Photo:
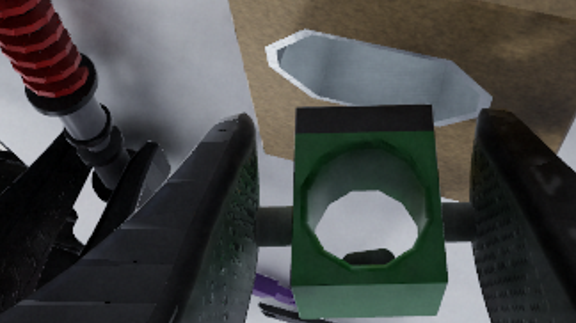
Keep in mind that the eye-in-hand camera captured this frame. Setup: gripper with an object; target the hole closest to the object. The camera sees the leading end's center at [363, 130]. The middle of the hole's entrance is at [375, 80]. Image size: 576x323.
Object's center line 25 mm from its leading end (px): [368, 285]
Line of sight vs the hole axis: 62 degrees
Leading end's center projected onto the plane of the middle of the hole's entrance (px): [377, 80]
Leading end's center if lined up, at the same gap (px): [362, 130]
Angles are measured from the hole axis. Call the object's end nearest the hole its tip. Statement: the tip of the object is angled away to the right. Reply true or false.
false
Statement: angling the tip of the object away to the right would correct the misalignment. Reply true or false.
true
